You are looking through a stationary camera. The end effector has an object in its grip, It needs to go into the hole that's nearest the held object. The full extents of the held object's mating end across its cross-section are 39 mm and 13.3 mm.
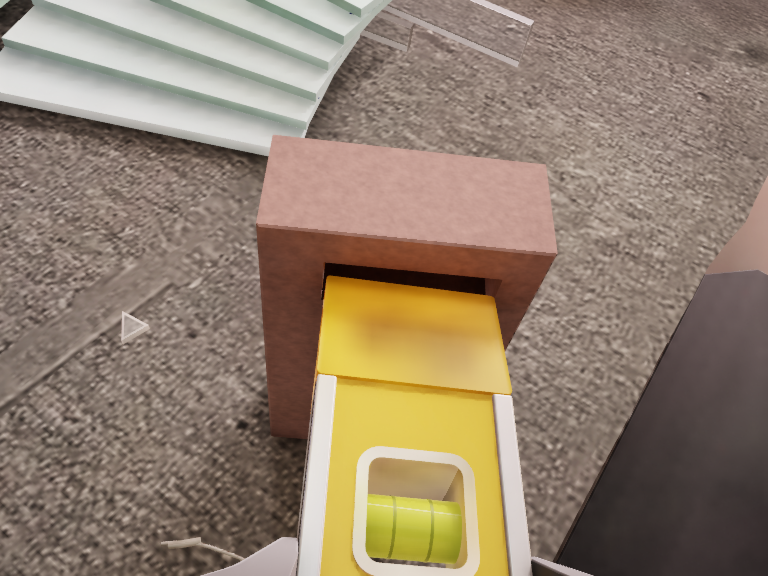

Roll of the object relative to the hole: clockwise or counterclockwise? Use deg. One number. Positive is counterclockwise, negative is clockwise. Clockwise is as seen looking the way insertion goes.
-3

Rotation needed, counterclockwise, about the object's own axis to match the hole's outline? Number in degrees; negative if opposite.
+3

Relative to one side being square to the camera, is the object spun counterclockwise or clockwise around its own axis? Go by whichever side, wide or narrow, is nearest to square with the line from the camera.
clockwise

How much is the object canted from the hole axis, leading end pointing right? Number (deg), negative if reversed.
-1

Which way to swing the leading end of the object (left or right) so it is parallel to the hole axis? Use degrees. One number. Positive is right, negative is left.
+1

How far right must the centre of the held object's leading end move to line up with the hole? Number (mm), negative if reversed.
+0.1

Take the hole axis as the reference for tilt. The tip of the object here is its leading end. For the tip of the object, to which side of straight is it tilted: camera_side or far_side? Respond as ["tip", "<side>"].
["tip", "far_side"]

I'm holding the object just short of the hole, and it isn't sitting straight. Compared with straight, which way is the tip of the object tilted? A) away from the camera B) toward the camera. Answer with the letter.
A

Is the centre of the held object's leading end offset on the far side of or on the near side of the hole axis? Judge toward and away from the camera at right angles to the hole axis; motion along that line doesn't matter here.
near side

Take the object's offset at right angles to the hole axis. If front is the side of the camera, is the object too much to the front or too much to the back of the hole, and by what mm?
Too much to the front, 1.6 mm.

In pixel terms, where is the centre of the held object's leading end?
[408, 296]

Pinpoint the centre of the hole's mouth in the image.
[409, 290]

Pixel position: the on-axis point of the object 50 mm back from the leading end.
[408, 499]

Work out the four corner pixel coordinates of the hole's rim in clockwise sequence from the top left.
[323, 262], [502, 279], [486, 315], [321, 299]

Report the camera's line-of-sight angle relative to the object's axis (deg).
49°

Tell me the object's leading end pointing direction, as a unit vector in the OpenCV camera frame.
[0.02, -0.74, 0.67]

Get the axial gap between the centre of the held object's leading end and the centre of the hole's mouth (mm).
2.9 mm

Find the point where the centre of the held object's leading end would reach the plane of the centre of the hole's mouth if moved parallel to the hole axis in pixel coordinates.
[408, 286]

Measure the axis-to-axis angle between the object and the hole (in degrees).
8°
